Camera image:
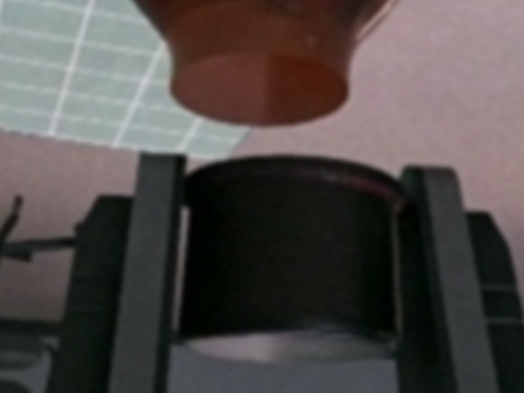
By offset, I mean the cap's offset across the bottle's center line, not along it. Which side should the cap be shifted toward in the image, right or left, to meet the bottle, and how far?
Left, 5.1 mm
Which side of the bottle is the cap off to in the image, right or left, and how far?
Right, 5.1 mm
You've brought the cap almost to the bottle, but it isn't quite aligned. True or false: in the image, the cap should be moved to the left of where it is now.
True
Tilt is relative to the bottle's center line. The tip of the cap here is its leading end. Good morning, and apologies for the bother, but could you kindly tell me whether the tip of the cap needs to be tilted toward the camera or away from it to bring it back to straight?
Away
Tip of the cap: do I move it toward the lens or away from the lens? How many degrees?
Away from the lens, 2°
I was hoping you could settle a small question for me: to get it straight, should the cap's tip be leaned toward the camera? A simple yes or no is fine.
No
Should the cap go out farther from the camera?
No
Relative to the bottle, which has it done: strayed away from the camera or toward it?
away
